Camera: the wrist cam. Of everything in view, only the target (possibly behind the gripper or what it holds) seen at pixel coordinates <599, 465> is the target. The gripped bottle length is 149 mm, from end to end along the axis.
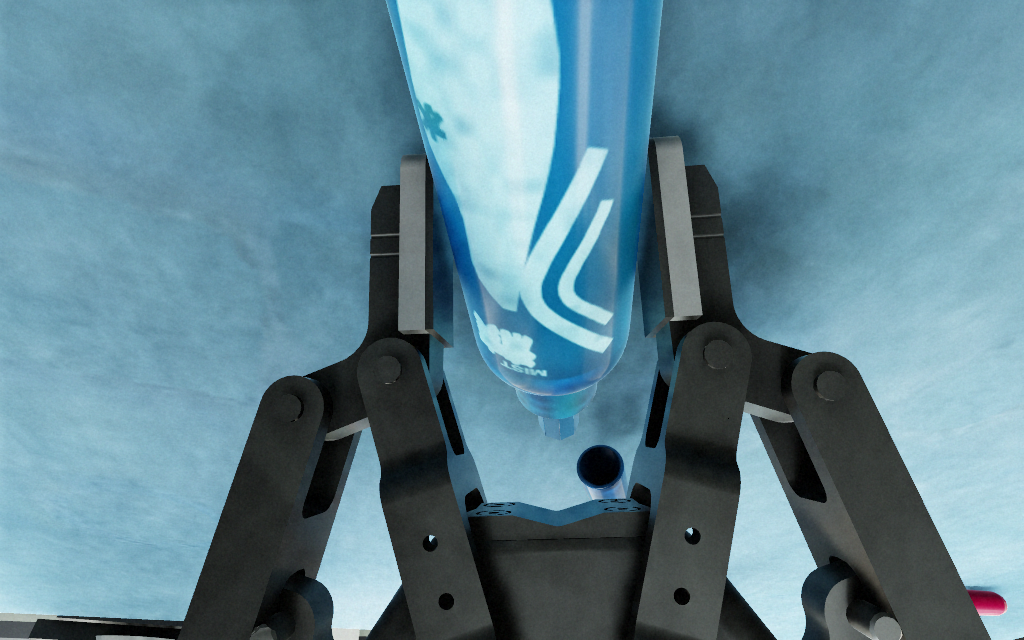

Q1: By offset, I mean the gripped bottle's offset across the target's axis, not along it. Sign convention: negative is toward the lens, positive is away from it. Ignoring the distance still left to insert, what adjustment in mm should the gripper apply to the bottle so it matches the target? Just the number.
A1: -4.8

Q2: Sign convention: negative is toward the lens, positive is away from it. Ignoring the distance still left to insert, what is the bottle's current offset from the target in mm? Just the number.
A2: 4.8

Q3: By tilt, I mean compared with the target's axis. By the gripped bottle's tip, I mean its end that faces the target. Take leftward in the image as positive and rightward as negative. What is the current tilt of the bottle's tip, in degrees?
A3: 9°

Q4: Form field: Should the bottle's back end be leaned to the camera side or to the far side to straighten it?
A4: The back end should be leaned 3° to the far side.

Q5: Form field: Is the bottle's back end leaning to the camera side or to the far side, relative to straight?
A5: The back end leans 3° to the camera side.

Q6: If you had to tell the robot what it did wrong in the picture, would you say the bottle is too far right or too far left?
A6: I'd say it's too far left.

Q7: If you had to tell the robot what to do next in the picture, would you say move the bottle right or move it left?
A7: I'd say move it right.

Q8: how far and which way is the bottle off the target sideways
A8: 8.1 mm left
